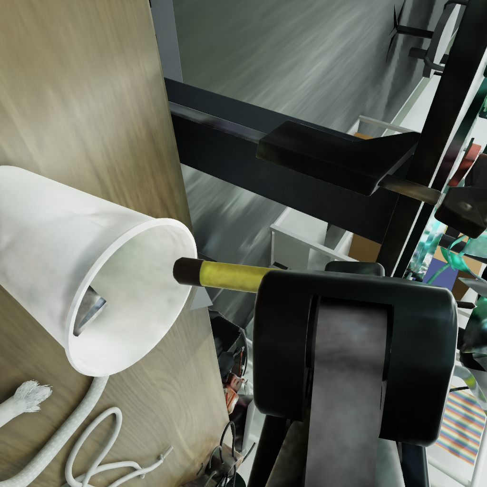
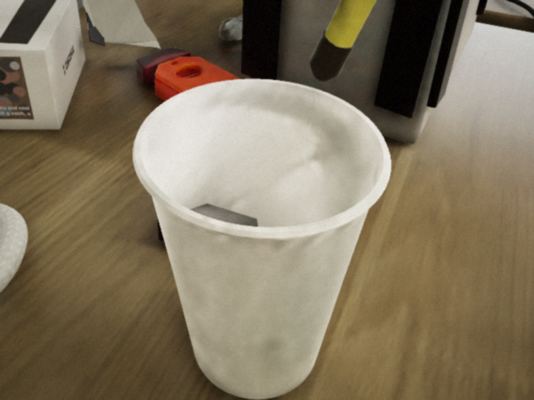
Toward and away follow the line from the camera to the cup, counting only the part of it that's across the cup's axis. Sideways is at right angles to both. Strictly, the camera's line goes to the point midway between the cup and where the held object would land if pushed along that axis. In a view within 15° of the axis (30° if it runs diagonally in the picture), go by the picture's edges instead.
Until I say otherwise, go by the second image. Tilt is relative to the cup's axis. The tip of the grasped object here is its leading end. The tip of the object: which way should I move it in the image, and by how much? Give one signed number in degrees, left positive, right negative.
-18°
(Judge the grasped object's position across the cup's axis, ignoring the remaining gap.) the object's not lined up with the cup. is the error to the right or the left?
to the right
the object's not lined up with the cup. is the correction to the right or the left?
to the left
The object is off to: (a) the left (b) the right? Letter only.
b
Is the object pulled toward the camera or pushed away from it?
pushed
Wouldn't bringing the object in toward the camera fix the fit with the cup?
Yes
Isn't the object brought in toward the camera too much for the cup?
No
